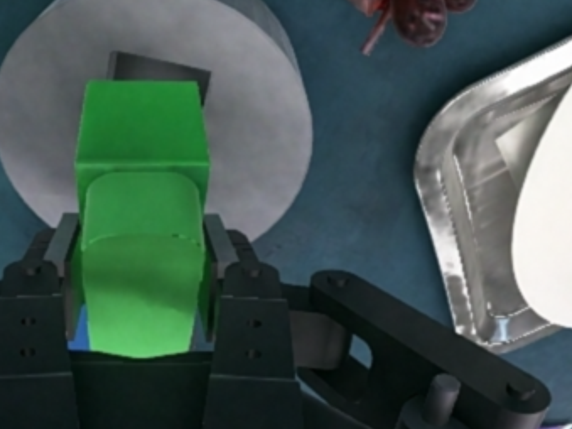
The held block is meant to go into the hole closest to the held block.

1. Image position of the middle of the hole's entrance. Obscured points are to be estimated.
(145, 147)
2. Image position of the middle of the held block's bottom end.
(140, 163)
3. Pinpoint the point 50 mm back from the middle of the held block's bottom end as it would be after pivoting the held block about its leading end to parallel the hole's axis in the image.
(110, 273)
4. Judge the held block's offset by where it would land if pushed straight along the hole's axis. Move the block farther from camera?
Yes
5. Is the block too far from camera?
No
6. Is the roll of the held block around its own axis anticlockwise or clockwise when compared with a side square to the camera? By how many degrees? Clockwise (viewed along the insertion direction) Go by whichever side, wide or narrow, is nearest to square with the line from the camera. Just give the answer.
clockwise, 1 degree
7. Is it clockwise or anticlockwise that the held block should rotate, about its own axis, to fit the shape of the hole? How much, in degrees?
clockwise, 8 degrees
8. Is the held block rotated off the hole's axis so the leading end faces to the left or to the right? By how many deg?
left, 10 degrees
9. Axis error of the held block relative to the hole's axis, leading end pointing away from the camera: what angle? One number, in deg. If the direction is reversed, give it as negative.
-5
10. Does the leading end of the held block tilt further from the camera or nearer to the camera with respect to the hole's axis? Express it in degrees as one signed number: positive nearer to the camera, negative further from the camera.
5
